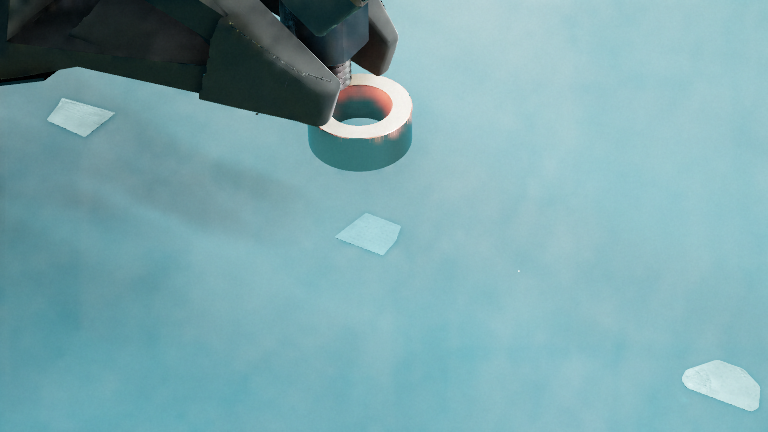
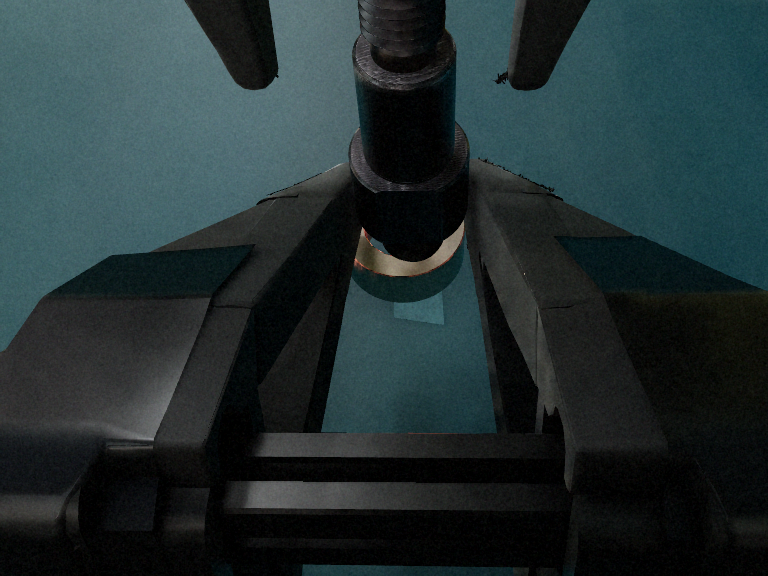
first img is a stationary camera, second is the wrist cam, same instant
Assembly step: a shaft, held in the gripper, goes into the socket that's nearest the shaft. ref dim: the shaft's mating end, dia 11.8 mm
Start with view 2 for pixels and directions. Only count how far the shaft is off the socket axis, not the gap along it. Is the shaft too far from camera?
No
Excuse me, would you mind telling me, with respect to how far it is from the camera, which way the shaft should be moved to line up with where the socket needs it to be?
Farther from the camera
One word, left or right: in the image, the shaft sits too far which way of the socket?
right
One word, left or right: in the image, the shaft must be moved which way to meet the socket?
left
